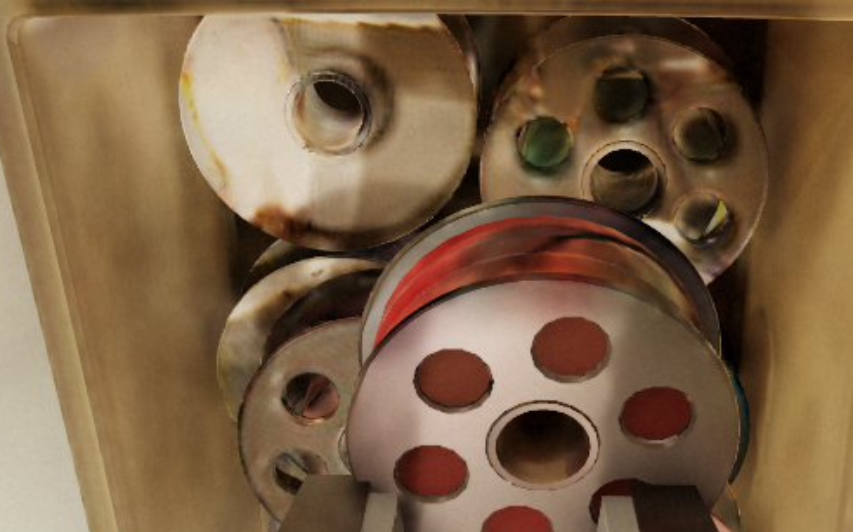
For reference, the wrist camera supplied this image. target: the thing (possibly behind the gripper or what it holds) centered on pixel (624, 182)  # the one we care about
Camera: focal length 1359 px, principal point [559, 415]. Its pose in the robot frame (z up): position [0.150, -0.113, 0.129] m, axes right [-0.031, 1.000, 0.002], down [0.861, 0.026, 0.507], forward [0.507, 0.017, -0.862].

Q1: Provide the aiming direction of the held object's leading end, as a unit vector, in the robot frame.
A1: [-0.11, -0.03, -0.99]
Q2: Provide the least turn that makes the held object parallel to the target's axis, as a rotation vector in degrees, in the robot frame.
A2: [2, -6, 0]
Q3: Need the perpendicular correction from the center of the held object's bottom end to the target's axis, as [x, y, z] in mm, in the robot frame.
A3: [-3.5, 7.2, 0.0]
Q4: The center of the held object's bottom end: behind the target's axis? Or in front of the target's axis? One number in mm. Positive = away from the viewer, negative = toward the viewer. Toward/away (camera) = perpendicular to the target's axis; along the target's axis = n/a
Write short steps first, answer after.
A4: Leading end at [540, 354], target at [624, 182]
Gap along the axis ≈ 26.7 mm
Pushed straight on, it lands at [543, 216]
Its miss has a component of 29.9 px away from the viewer
Scale that way ≈ 10.5 px/mm
Offset = 29.9 / 10.5 = 2.8 mm
Answer: +2.8
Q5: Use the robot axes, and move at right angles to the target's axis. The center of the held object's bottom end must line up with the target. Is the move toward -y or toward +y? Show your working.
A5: Move to the right ≈ 7.4 mm, along [-0.08, 1.00, 0.00]
Move away from the viewer ≈ -2.8 mm, along [1.00, 0.08, 0.00]
y: 7.4 × 1.0 + -2.8 × 0.08 = 7.2 mm
Answer: +y
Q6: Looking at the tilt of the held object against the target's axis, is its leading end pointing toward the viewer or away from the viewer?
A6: toward
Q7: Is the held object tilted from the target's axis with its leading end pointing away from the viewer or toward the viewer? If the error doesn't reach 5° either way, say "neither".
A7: toward
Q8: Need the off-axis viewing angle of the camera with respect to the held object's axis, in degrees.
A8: 34°
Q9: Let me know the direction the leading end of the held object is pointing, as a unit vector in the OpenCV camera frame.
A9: [-0.03, -0.60, 0.80]
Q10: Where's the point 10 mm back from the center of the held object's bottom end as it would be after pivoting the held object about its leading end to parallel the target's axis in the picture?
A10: [538, 424]
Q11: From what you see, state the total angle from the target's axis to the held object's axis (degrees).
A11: 6°
